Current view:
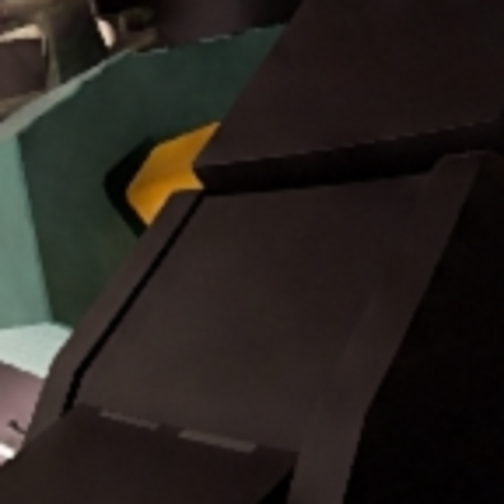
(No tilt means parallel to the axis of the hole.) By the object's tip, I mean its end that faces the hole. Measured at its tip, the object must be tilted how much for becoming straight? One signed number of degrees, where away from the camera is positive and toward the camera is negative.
+13°
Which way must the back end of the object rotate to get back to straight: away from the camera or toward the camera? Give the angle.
Toward the camera, 13°
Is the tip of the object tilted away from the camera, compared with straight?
No
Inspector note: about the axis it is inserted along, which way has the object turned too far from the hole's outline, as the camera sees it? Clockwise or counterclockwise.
counterclockwise
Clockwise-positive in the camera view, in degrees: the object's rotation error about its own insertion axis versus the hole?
-8°
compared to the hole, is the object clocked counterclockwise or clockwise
counterclockwise
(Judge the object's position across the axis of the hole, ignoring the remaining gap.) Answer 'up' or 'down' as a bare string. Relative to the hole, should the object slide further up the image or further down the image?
up
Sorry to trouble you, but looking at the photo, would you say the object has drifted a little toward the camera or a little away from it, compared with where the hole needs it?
toward
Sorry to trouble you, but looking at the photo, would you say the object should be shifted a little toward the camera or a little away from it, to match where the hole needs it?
away
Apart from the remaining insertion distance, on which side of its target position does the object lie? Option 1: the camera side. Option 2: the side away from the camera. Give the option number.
1
